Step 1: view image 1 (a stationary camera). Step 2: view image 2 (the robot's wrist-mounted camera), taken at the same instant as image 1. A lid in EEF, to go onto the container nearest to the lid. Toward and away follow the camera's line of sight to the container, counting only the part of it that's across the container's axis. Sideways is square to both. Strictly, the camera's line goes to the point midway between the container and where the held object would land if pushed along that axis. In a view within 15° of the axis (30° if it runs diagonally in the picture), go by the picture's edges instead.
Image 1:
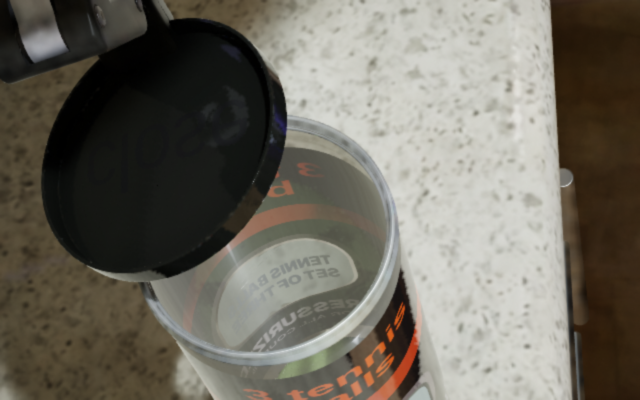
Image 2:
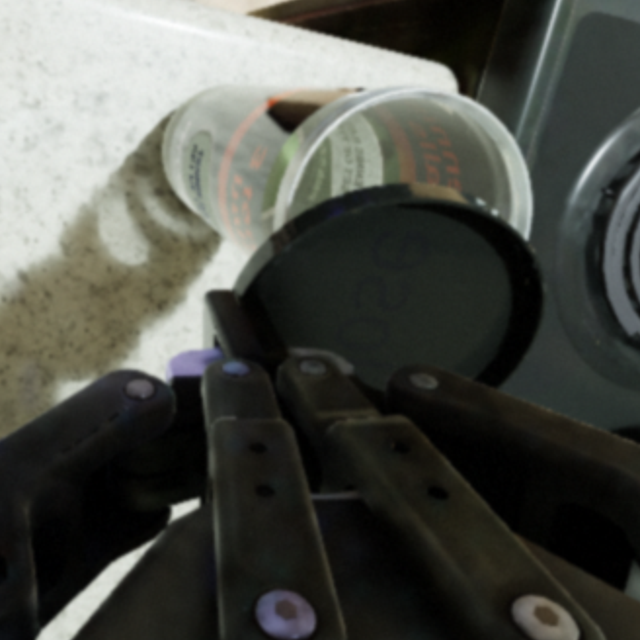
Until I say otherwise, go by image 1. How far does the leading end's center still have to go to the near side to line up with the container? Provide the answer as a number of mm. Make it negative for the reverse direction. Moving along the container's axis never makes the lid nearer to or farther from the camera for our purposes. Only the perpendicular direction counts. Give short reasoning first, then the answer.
Image 1: leading end at x=169, y=154, container at x=261, y=231
Image 2: leading end at x=373, y=315, container at x=410, y=224
Let g be the gap along the axis, d the offset away from image 1's camera, and s the offset to the right in image 1
s ≈ -13.4 mm
In image 1 it looks 30.4 mm out along the axis: 0.44 g + 0.9 d + 0.03 s = 30.4
In image 2 it looks 0.8 mm out along the axis: 0.53 g - 0.7 d - 0.48 s = 0.8
Solving: g = 21.0 mm, d = 24.0 mm
Final answer: 24.0
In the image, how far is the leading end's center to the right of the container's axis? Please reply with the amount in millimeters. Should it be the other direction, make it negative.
-13.4
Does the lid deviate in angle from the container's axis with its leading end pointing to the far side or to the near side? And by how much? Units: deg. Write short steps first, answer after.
Leading end at x=169, y=154
10 mm back along its center line: x=149, y=139
If it were straight, that would be at x=161, y=138
The difference has a component of 5.1 px to the far side
At about 3.16 px/mm, that's 5.1 / 3.16 = 1.6 mm
Its back end leans asin(1.6 / 10) = 9° that way, so its leading end points to the near side
Final answer: Near side, 9°
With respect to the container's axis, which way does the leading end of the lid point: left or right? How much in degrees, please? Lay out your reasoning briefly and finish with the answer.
Leading end at x=169, y=154
10 mm back along its center line: x=149, y=139
If it were straight, that would be at x=161, y=138
The difference has a component of 11.0 px left
At about 3.65 px/mm, that's 11.0 / 3.65 = 3.0 mm
Its back end leans asin(3.0 / 10) = 17° that way, so its leading end points right
Final answer: Right, 17°
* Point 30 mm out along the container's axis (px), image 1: x=240, y=186
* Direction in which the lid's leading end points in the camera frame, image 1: [0.49, 0.38, 0.78]
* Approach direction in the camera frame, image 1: [0.16, 0.42, 0.90]
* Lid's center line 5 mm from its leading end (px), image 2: x=380, y=328
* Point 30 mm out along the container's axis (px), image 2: x=477, y=250
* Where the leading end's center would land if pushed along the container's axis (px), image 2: x=338, y=290
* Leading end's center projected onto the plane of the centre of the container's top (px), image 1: x=186, y=185
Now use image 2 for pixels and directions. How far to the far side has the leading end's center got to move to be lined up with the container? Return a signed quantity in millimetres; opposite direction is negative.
9.2
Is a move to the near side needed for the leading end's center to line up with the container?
No
